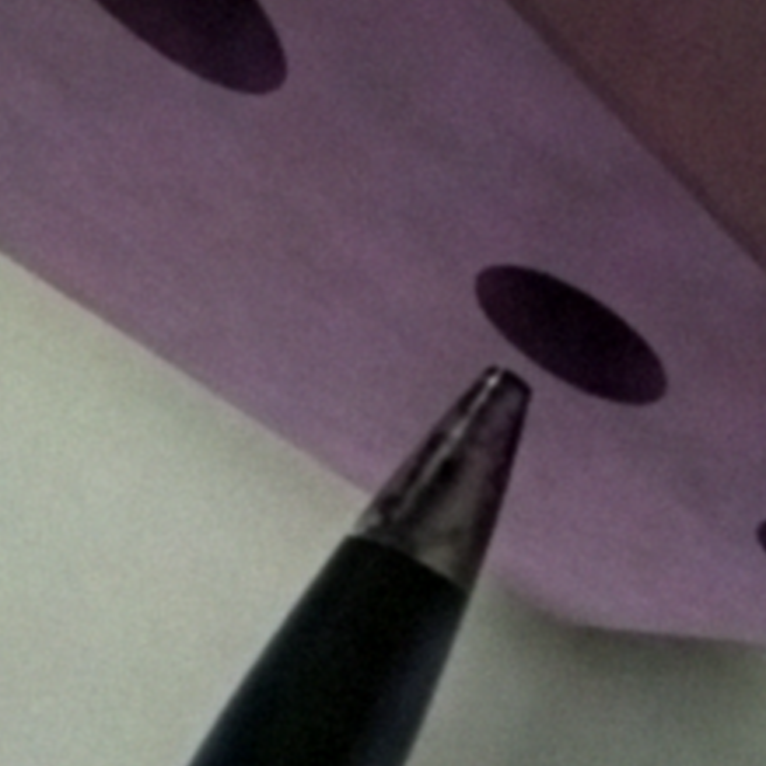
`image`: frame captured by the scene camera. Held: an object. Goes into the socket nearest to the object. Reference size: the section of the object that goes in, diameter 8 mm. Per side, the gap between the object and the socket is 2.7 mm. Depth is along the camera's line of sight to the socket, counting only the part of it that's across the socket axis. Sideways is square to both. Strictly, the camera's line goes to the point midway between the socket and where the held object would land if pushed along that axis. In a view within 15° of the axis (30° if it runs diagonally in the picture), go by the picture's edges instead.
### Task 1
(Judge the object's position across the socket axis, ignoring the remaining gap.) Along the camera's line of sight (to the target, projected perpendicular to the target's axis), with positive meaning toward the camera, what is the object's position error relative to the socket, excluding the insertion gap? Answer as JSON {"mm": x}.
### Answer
{"mm": -4}

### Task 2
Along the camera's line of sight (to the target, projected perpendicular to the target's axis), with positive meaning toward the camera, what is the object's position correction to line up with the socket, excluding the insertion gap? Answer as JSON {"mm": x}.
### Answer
{"mm": 4}

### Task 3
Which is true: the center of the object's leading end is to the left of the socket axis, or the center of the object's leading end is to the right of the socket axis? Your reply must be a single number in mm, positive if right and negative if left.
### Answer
-2

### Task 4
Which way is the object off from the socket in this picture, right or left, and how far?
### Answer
Left, 2 mm

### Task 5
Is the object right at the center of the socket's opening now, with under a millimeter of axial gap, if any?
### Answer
no
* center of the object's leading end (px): [509, 381]

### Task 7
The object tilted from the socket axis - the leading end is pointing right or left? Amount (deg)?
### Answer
1° left
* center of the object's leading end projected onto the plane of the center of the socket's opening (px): [530, 344]

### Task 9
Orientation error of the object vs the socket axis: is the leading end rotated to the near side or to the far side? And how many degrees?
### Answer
1° to the far side
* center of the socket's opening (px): [571, 339]
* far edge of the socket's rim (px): [550, 374]
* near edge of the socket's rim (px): [595, 299]
